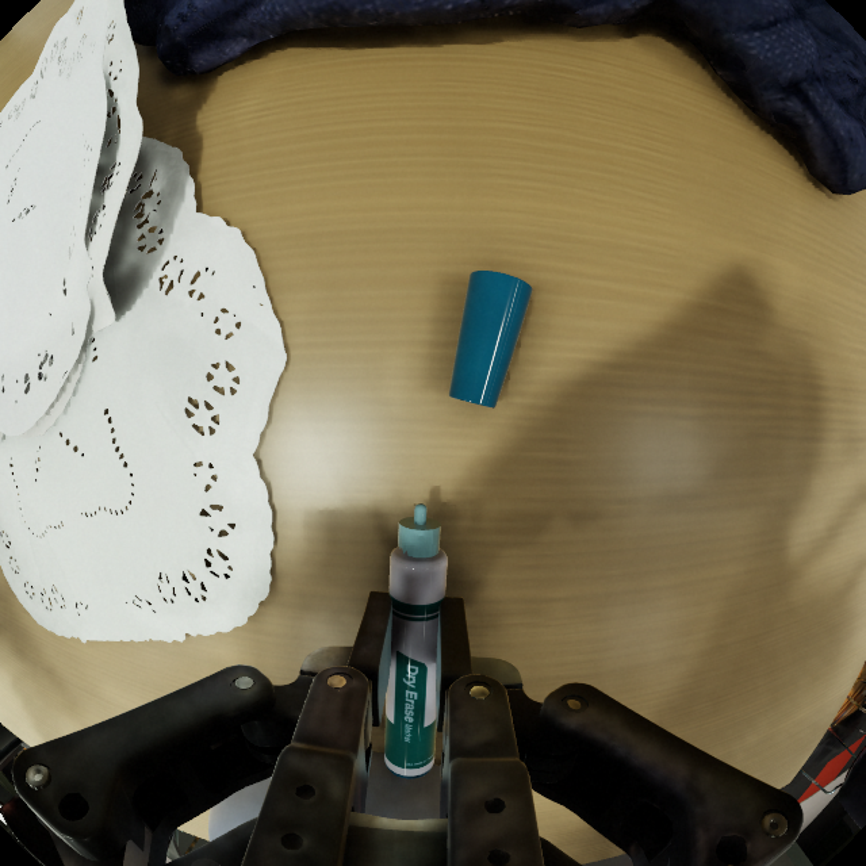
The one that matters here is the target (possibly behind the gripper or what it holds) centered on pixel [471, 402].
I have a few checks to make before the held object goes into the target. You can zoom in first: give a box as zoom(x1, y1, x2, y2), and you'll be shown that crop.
zoom(230, 320, 620, 710)
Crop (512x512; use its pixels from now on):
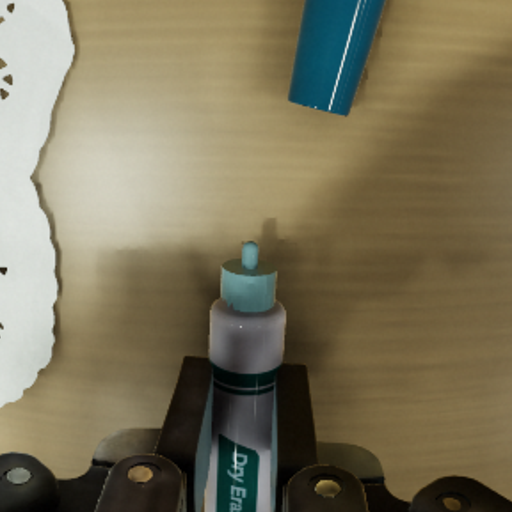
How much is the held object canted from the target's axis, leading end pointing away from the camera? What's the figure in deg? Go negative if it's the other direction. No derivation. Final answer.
0
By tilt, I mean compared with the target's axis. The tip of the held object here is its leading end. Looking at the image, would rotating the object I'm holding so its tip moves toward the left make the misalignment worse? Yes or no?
Yes
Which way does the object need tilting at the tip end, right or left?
Right
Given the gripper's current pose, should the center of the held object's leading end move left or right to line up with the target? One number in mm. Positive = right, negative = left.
6.5
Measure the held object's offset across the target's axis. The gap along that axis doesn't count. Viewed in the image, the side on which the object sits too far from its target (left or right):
Left
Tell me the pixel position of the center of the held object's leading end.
(251, 240)
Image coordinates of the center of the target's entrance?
(317, 108)
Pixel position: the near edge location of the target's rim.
(318, 109)
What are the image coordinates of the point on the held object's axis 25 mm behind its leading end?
(245, 346)
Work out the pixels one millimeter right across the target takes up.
4.9
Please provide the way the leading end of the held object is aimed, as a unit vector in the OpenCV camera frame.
[0.06, -0.99, -0.10]
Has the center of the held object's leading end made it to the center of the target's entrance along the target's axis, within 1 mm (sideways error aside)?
no
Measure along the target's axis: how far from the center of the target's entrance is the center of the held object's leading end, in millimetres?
30.0 mm
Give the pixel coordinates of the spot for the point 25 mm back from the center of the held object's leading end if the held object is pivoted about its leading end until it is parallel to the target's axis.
(224, 343)
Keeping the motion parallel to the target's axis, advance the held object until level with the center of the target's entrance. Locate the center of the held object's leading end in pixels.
(286, 101)
